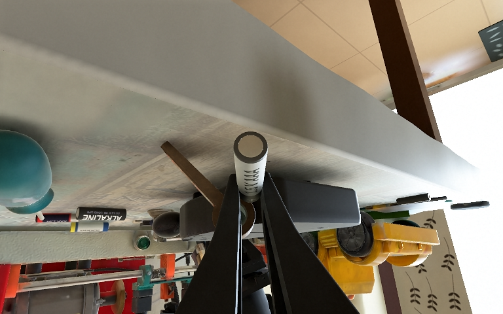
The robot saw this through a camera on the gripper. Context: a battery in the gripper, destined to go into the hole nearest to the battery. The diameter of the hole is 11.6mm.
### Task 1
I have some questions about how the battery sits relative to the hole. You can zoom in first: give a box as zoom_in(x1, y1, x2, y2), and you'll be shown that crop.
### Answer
zoom_in(200, 140, 300, 240)
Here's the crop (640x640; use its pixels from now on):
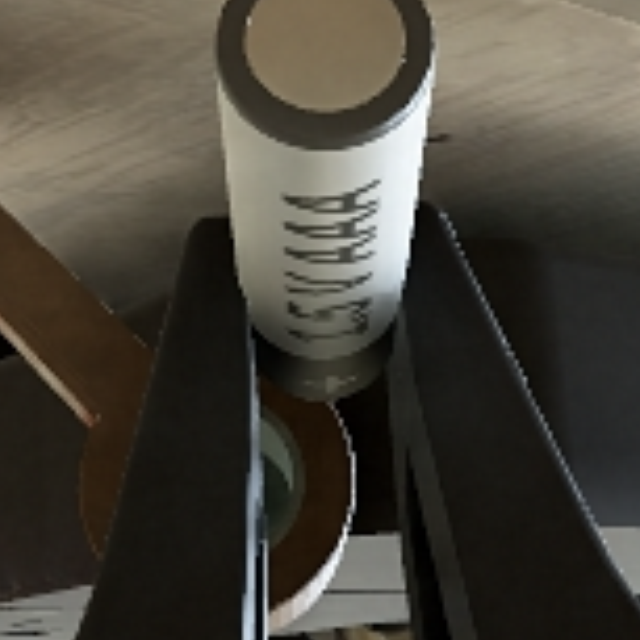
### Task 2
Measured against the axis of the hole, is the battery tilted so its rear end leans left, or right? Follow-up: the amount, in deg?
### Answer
1° left
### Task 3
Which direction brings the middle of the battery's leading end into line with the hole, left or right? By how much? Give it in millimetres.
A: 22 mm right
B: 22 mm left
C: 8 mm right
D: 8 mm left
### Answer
D
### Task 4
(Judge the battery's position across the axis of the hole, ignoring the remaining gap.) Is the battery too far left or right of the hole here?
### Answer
right
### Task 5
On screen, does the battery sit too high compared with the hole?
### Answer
Yes
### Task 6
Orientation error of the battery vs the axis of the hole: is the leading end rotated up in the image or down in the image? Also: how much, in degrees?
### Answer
7° down
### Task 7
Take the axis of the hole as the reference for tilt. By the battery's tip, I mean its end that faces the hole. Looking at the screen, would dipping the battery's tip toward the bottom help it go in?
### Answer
No
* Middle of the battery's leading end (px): x=320, y=334
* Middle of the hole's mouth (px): x=217, y=480
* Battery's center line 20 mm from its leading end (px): x=322, y=227
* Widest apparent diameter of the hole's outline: 154 px
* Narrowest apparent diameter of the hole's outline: 150 px
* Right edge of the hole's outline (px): x=292, y=480
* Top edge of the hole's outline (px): x=218, y=404
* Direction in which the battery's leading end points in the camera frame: [-0.01, 0.42, 0.91]
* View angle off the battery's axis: 18°
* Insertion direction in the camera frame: [-0.02, 0.31, 0.95]
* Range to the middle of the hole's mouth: 14.4 cm
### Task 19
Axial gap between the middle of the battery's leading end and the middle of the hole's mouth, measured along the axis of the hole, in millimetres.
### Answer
Unclear when looking along the axis: about 17 to 33 mm. A look from the side would help.
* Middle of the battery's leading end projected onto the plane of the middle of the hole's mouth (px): x=316, y=385
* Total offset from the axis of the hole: 11 mm
